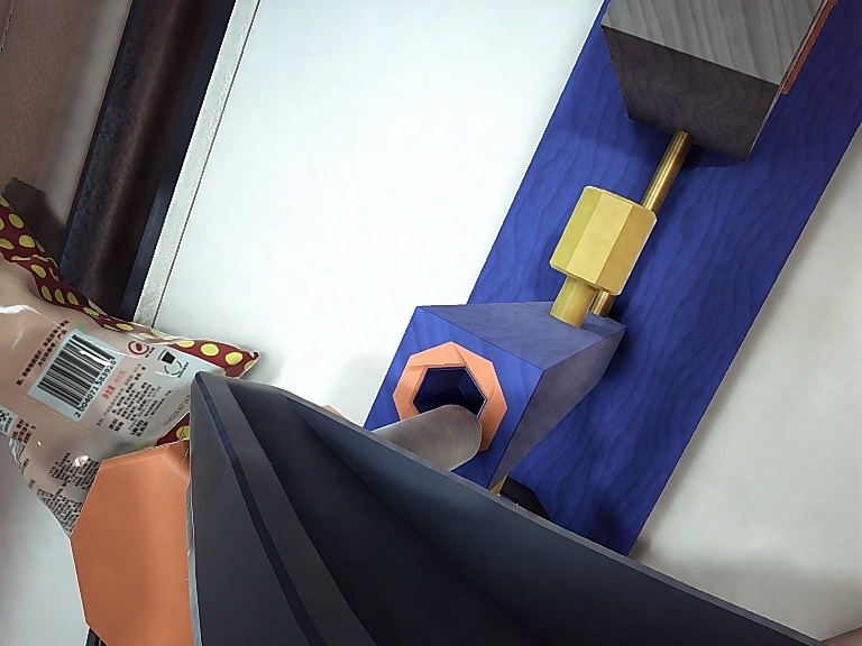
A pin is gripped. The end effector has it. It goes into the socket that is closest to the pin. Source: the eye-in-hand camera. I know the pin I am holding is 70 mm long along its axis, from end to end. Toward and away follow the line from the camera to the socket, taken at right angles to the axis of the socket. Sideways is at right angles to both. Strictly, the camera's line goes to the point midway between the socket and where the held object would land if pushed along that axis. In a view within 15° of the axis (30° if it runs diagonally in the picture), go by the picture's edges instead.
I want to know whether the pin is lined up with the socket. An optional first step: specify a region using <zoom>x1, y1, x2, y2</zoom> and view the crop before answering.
<zoom>350, 280, 560, 490</zoom>
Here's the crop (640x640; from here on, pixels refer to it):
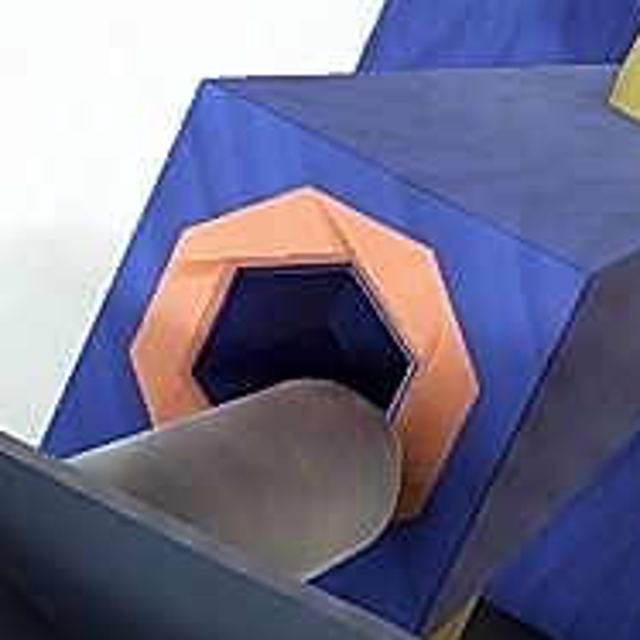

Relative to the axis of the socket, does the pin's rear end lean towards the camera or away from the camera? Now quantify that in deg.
away, 5 deg

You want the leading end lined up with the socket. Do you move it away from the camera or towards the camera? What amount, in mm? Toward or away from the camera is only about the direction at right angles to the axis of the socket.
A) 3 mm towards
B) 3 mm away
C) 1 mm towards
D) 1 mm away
D

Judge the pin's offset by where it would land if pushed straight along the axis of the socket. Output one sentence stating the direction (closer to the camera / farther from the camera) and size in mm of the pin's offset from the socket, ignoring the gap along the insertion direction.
The pin is 1 mm closer to the camera.
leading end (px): (349, 453)
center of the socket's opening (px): (299, 369)
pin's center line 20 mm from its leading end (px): (194, 523)
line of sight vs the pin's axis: 24 deg
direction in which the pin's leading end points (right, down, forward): [0.42, -0.03, 0.91]
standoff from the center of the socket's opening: 2 mm
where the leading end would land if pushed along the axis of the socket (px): (360, 446)
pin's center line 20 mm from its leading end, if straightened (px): (228, 526)
